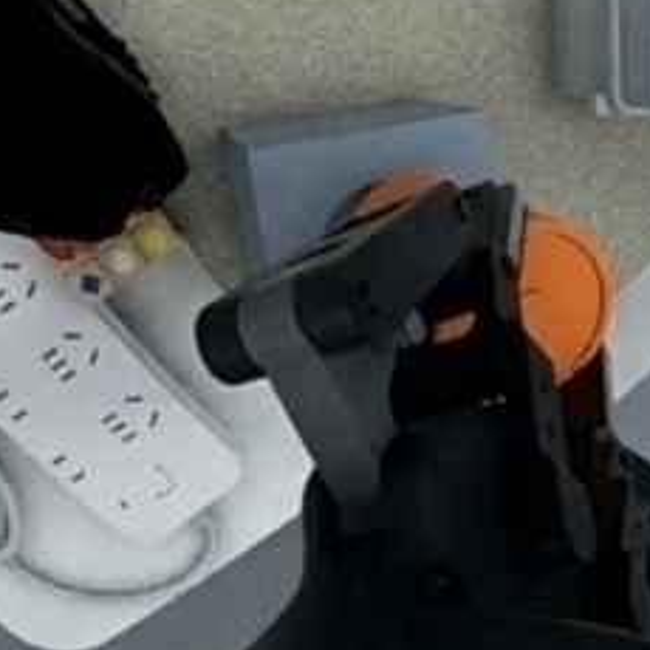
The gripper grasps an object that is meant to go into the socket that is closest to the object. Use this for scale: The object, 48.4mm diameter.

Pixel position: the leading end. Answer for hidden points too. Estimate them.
(417, 241)
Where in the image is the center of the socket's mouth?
(390, 251)
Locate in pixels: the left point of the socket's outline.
(320, 257)
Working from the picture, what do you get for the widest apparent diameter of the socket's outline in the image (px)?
141 px
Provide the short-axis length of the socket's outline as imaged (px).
130 px
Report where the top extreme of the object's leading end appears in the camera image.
(416, 170)
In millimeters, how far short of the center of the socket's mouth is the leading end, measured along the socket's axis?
Unclear at this size: probably 22 to 53 mm. A closer look would settle it.
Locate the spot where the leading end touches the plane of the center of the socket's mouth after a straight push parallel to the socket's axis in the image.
(390, 224)
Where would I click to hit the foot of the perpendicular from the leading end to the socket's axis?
(416, 269)
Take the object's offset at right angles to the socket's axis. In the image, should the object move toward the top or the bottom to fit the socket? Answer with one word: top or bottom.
bottom
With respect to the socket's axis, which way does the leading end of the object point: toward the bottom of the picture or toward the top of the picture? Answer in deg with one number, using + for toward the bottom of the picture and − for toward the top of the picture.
-0.1
